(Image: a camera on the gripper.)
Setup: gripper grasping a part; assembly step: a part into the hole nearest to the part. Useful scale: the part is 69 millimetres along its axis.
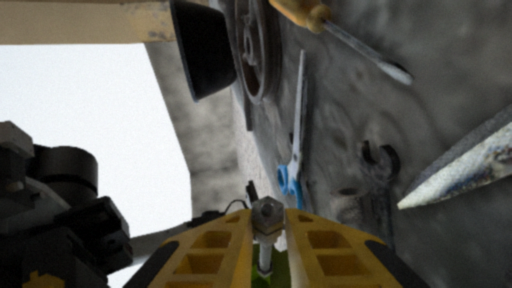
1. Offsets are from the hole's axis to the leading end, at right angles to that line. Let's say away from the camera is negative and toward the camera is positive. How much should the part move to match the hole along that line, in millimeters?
+3.0 mm
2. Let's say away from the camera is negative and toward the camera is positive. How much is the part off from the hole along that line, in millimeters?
-3.0 mm
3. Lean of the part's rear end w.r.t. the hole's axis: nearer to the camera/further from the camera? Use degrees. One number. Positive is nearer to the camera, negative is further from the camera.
-1
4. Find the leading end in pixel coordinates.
(264, 267)
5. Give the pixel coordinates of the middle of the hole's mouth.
(259, 276)
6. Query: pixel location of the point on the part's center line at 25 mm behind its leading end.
(265, 251)
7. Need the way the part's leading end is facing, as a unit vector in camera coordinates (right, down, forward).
[0.01, 0.74, 0.68]
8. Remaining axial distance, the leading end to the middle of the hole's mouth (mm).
Can't tell exactly from nearly end-on: about 2 to 19 mm. A side view would help.
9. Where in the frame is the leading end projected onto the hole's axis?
(259, 273)
